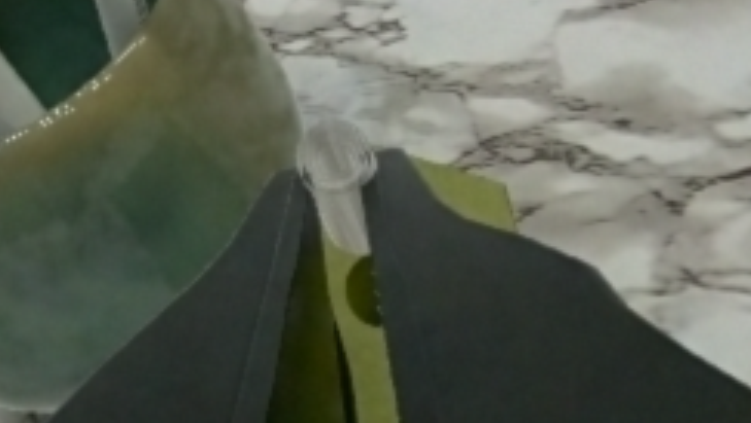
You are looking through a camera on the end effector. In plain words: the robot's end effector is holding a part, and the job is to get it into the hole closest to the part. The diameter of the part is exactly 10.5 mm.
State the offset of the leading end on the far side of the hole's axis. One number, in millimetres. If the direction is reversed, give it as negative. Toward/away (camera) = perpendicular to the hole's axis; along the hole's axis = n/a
-1.7
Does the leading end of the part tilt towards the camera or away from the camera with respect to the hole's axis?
away
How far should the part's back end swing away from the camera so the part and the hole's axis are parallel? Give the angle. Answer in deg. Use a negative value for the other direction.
13
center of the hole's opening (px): (383, 287)
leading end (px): (360, 219)
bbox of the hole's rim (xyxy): [345, 249, 421, 327]
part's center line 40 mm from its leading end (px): (333, 157)
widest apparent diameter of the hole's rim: 79 px
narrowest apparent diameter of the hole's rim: 76 px
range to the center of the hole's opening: 19.3 cm
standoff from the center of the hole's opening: 33.8 mm
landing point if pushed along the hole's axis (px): (384, 297)
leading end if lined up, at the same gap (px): (359, 208)
